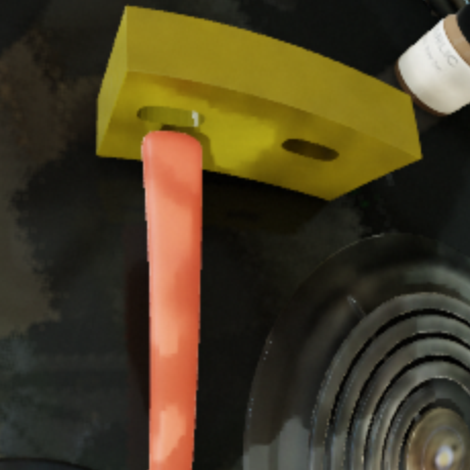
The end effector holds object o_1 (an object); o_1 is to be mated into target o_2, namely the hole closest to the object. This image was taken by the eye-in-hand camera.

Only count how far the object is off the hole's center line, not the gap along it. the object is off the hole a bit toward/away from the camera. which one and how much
toward, 2.4 mm
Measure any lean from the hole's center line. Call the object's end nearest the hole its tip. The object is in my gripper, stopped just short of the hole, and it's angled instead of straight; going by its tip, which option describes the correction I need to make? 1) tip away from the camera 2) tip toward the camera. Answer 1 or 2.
1
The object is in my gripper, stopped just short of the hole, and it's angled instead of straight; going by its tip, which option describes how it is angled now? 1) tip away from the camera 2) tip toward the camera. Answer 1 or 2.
2
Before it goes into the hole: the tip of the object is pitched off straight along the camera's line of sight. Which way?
Toward the lens
